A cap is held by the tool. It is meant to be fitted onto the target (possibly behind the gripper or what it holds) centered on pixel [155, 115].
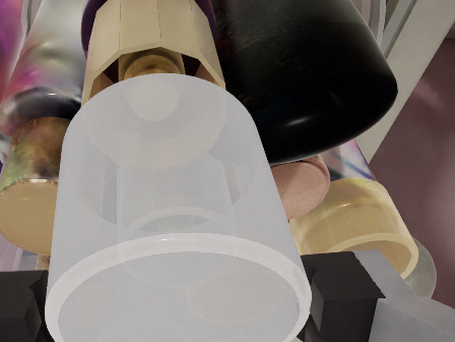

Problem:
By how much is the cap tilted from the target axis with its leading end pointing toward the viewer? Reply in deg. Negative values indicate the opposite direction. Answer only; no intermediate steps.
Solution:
0.7

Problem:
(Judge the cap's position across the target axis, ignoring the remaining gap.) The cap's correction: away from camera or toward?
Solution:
Away from the camera.

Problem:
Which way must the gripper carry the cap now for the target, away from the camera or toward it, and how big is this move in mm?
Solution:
Away from the camera, 3.0 mm.

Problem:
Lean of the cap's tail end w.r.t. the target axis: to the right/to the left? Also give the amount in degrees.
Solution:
right, 0.5°

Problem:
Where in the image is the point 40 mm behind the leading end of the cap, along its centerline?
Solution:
(172, 300)

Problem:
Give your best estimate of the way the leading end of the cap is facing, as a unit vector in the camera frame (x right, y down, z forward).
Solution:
[-0.04, -0.76, 0.65]

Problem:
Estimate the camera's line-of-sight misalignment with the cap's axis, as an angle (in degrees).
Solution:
39.6°

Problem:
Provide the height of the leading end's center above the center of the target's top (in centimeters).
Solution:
2.68 cm

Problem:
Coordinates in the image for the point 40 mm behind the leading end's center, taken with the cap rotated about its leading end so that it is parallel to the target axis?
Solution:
(170, 299)

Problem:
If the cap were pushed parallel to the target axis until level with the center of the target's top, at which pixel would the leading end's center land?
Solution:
(156, 105)
